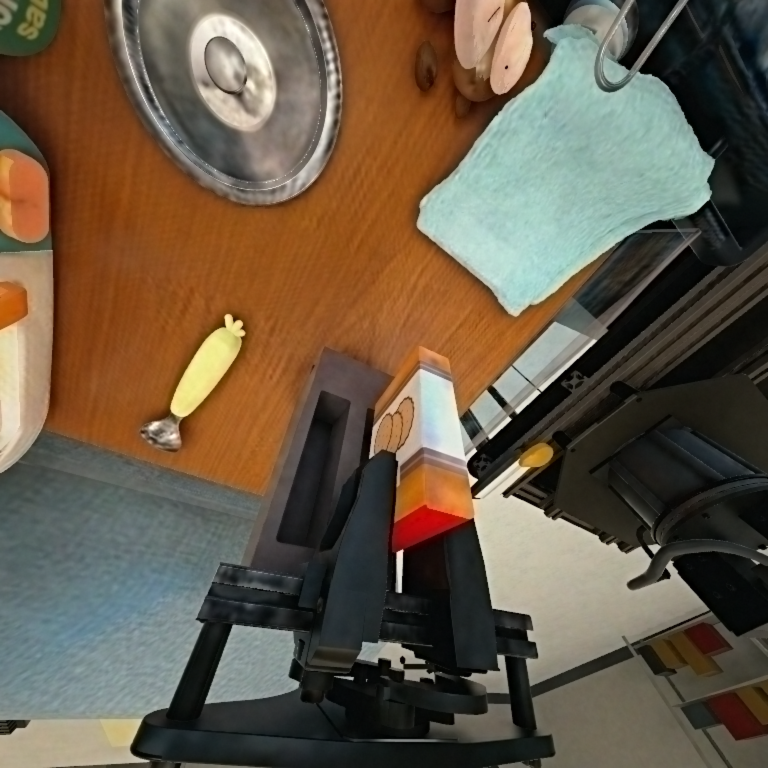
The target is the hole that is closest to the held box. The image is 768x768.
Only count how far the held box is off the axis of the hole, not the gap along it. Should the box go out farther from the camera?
No
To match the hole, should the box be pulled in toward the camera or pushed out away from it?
Pulled in
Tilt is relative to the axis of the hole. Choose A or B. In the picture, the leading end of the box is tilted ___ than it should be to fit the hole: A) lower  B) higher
A
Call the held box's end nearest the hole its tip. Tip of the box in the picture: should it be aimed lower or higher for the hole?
higher
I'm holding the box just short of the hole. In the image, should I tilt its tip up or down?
Up
